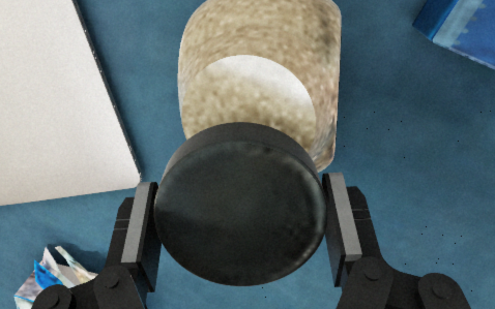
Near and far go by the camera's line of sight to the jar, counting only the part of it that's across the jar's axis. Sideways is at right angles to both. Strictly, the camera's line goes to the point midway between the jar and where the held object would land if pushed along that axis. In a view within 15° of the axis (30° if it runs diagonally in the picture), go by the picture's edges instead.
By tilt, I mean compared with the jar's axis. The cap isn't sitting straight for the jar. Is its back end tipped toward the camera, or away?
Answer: Toward
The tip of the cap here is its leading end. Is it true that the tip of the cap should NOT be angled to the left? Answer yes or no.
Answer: yes
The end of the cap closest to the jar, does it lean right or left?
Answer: It leans left.
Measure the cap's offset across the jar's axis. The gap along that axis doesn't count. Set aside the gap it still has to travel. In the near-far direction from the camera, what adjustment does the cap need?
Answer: Move it nearer the camera.
